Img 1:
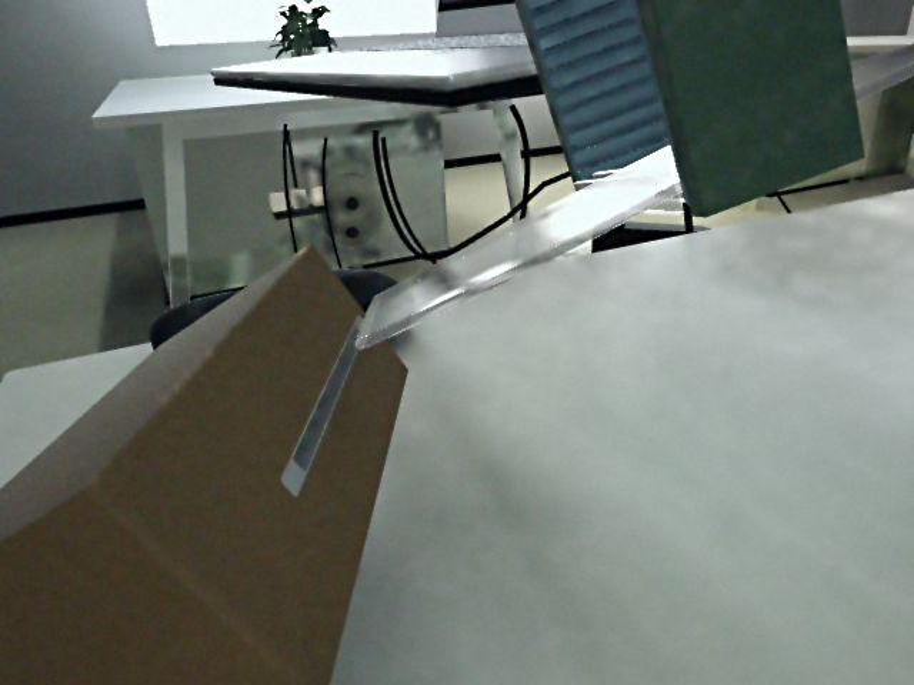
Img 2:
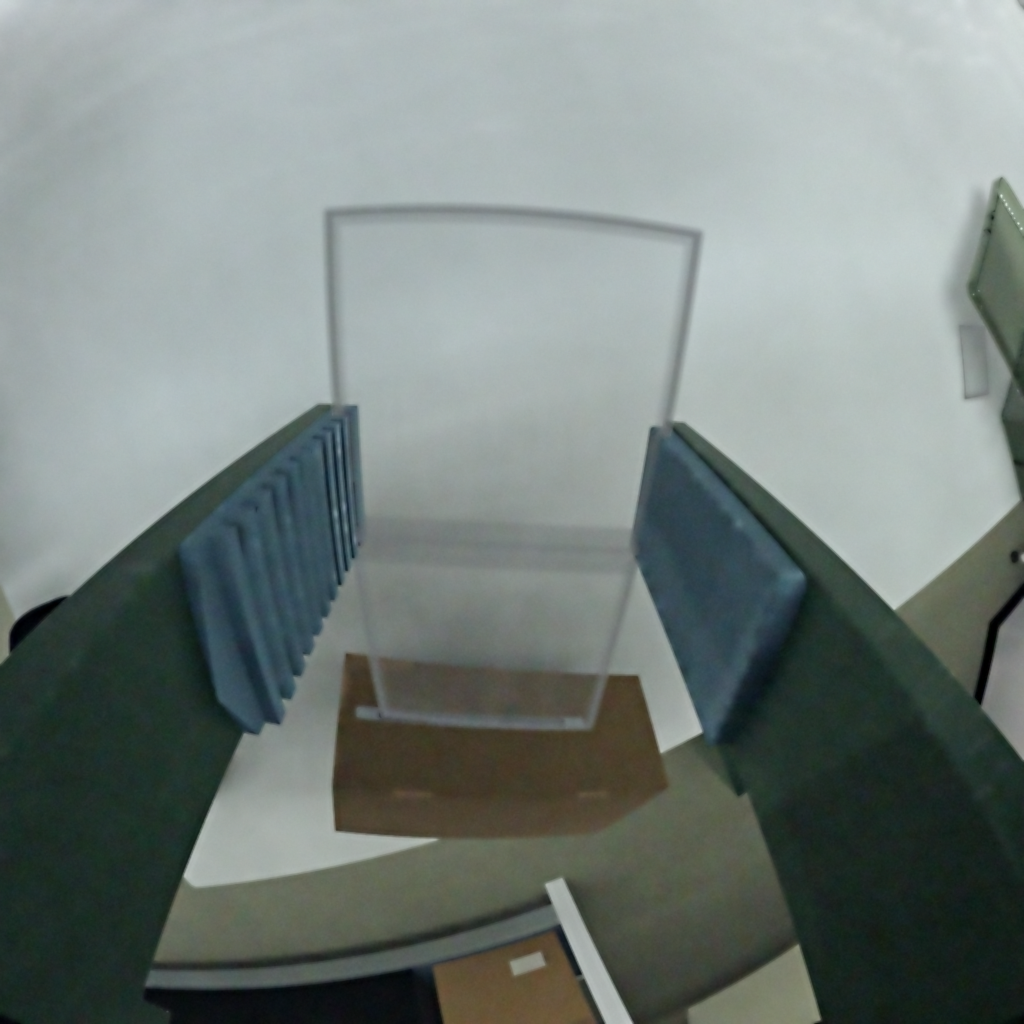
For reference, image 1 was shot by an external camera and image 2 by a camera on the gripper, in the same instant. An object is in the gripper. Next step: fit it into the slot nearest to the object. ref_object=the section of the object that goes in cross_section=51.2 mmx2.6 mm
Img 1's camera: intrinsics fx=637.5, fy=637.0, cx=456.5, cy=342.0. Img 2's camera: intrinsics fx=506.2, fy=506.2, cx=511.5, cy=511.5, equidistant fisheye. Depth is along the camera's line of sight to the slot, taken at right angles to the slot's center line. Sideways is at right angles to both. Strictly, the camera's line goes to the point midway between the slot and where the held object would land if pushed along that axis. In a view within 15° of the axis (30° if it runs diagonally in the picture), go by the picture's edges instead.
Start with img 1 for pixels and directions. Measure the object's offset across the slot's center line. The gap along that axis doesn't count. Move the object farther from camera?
Yes

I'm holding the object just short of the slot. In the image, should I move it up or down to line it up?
down

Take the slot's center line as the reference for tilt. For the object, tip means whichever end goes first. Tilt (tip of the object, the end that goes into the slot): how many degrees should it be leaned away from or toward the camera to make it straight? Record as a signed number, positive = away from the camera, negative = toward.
14°

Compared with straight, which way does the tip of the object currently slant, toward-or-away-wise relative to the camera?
Toward the camera

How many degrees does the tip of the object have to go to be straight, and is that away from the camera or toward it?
14°, away from the camera

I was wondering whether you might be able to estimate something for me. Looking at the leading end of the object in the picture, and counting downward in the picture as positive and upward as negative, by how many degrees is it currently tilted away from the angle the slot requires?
-5°

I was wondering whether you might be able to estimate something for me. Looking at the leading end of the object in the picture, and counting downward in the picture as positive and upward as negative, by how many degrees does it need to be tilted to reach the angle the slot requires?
+5°

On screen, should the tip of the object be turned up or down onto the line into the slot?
down
